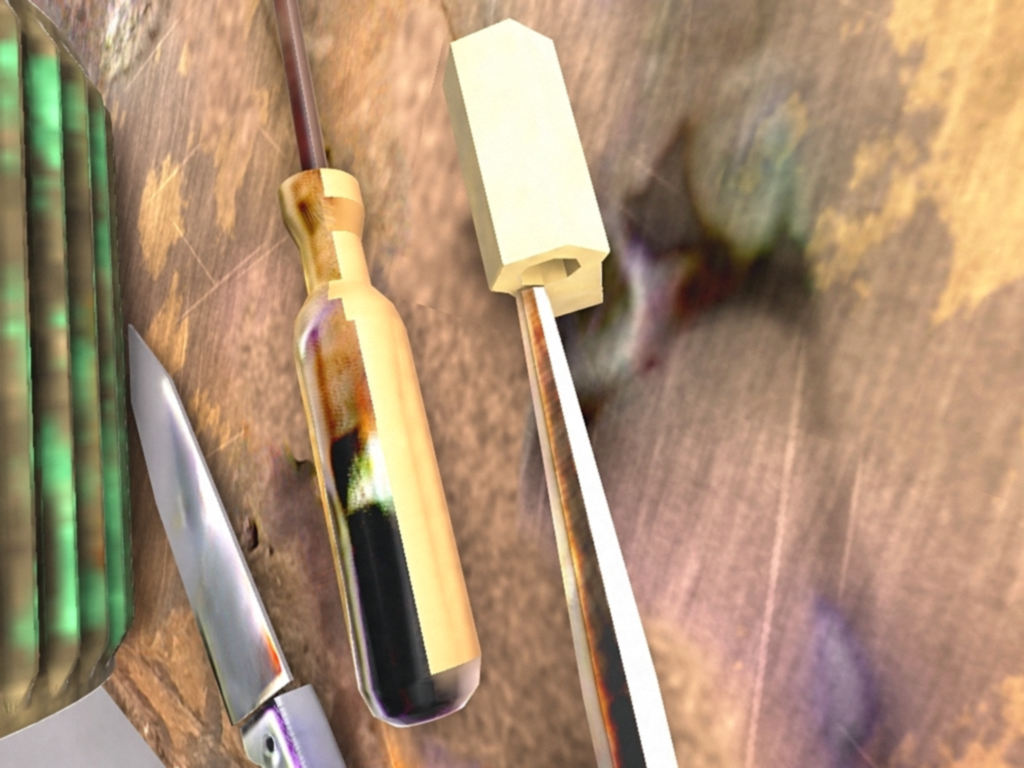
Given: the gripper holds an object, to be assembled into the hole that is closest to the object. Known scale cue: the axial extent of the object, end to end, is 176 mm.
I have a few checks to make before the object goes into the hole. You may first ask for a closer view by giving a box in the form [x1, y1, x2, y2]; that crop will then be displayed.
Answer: [440, 200, 660, 420]
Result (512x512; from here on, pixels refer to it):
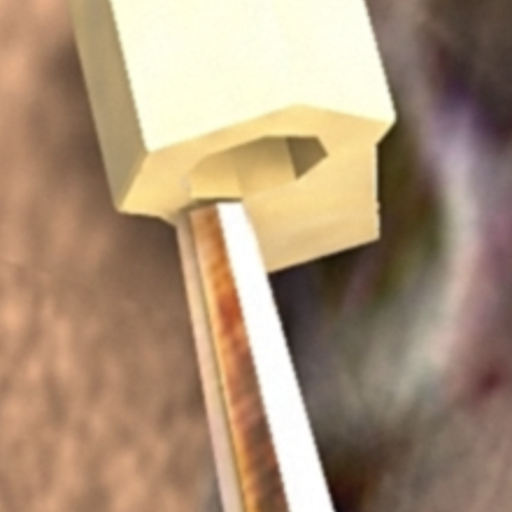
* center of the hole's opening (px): x=253, y=168
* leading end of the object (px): x=211, y=216
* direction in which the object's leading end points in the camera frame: [-0.21, -0.96, 0.19]
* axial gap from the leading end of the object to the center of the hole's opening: 1 mm
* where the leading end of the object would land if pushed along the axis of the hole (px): x=208, y=204

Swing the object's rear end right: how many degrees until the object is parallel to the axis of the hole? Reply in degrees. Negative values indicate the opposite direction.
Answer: +1

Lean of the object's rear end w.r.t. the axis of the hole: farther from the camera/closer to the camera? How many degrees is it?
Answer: farther, 1°

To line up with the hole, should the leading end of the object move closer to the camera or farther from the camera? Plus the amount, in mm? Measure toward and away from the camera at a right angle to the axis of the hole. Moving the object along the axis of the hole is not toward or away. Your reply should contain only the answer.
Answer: closer, 6 mm

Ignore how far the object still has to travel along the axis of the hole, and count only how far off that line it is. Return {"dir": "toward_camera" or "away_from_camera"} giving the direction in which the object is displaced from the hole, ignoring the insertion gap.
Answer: {"dir": "away_from_camera"}
